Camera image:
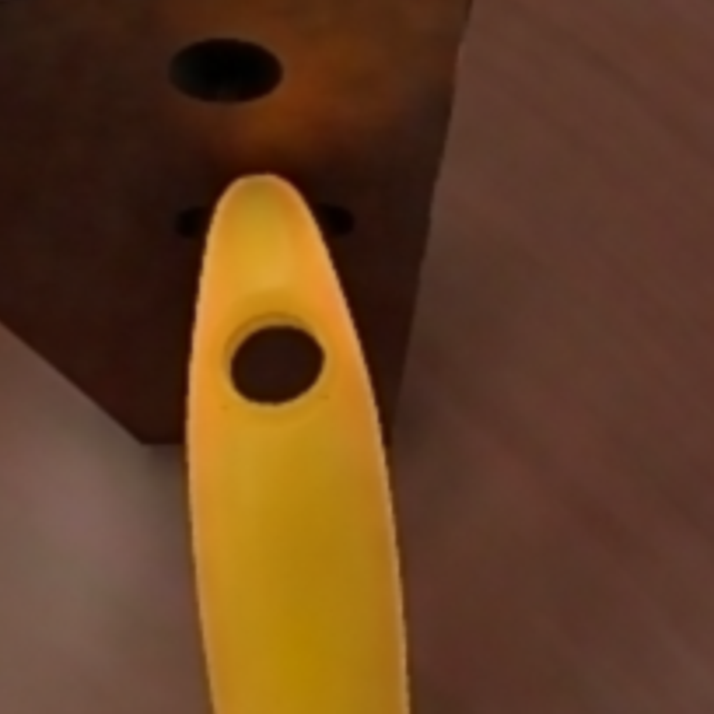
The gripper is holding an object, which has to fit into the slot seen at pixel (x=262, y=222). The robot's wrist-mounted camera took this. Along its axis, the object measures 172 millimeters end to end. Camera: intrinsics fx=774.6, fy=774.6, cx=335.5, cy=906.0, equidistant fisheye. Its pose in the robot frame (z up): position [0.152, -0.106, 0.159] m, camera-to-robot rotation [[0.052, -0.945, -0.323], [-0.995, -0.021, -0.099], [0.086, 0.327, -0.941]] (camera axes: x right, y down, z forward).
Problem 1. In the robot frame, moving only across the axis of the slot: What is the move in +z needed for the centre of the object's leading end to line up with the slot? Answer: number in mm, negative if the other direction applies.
-10.5
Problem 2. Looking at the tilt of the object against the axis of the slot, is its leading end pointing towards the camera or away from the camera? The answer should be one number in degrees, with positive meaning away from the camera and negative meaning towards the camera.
-7
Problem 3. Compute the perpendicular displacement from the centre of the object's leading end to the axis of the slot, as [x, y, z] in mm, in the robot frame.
[0.0, -0.3, -10.5]
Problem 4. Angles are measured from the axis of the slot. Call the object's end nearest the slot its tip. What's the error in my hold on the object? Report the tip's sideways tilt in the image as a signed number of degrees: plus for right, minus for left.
-9°
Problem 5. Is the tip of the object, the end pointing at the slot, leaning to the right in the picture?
No
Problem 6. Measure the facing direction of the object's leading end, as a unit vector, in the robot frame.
[0.98, 0.15, 0.13]
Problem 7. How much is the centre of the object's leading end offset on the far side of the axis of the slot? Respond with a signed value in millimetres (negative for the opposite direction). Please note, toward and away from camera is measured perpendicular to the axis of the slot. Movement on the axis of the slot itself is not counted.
-10.5
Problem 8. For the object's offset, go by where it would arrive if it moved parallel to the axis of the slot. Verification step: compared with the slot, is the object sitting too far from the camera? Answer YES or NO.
NO
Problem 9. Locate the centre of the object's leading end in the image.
(256, 178)
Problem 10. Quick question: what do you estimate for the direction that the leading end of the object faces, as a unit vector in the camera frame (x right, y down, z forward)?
[-0.09, -0.88, -0.46]
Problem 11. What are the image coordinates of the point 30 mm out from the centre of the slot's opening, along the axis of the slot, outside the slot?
(239, 512)
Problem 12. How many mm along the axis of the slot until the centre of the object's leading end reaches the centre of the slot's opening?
1.8 mm
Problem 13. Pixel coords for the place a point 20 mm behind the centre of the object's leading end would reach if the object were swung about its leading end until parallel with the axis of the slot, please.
(237, 387)
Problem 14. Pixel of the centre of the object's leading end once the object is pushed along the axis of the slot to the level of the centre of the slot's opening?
(258, 162)
